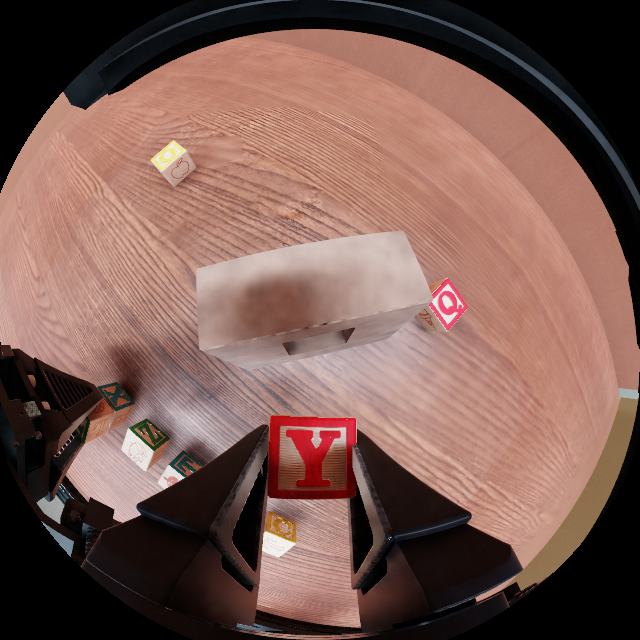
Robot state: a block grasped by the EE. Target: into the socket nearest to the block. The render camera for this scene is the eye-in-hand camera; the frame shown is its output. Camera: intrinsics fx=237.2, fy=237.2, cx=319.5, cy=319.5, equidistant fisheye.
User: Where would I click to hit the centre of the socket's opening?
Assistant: (318, 343)
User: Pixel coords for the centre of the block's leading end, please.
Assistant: (310, 417)
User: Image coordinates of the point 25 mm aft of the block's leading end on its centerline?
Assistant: (309, 478)
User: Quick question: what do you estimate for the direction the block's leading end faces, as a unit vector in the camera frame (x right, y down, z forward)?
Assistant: [0.01, -0.90, 0.44]
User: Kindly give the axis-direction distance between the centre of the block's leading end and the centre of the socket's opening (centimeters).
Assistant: 3.13 cm
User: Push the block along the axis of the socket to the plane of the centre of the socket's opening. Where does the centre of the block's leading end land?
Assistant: (294, 342)
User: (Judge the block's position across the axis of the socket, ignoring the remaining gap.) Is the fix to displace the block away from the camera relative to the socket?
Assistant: Yes
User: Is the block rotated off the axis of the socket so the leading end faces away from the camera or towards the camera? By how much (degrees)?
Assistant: away, 8.3°
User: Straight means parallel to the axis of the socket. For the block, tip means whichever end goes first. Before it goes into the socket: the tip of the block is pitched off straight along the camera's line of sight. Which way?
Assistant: Away from the lens
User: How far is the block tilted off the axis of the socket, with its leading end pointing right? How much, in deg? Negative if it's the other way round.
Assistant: +13.7
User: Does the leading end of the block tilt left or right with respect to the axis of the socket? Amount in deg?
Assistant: right, 13.7°
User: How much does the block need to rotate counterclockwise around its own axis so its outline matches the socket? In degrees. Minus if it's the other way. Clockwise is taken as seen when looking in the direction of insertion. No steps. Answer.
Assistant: +5.4
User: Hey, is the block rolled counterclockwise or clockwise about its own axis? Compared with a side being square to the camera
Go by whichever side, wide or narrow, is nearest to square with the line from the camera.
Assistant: clockwise
